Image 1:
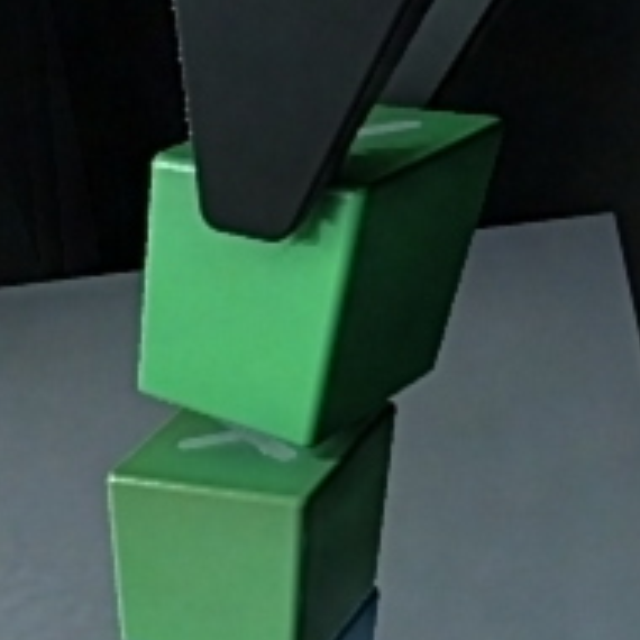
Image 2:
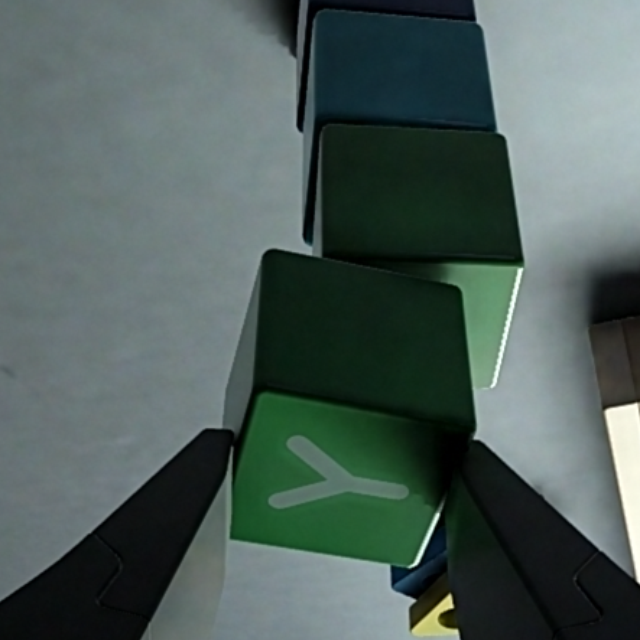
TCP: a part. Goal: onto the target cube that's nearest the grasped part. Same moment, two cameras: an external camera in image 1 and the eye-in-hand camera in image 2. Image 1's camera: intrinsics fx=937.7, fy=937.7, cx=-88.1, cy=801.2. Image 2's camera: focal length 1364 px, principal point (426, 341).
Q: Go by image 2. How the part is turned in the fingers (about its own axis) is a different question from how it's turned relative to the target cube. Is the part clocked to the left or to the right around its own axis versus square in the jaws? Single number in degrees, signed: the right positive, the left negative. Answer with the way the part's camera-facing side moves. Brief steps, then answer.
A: Across its leading end, its midline runs from (243, 321) to (436, 358)
Square in the fingers, that would run from (241, 335) to (440, 344)
So it's rolled about 11° to the right
Answer: 11
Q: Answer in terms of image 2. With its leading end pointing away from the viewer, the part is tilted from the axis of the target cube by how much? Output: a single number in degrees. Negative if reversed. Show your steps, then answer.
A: If it were straight, the part would be seen about 48° from end-on
It's seen about 40° from end-on
Its tail end leans 48 - 40 = 8° toward the viewer, so its leading end points away from the viewer
Answer: 8
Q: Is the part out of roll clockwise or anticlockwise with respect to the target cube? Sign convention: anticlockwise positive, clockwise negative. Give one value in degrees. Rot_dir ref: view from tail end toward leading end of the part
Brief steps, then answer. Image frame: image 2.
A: Across its leading end, its midline runs from (243, 321) to (436, 358)
Matched to the target cube, that would run from (241, 335) to (440, 344)
So it's rolled about 10° clockwise
Answer: -10
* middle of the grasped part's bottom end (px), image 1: (282, 382)
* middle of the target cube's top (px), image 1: (249, 435)
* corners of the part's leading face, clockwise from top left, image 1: (132, 393), (258, 324), (438, 371), (311, 454)
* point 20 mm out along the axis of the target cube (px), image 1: (251, 278)
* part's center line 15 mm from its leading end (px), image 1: (302, 267)
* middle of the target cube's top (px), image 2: (414, 327)
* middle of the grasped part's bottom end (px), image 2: (341, 340)
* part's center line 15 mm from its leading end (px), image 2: (341, 410)
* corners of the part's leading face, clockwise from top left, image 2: (264, 242), (465, 283), (409, 426), (223, 393)
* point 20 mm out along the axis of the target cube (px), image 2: (422, 433)
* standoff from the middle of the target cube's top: 2.6 mm
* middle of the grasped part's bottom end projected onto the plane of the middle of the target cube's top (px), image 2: (341, 327)
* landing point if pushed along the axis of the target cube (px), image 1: (281, 400)
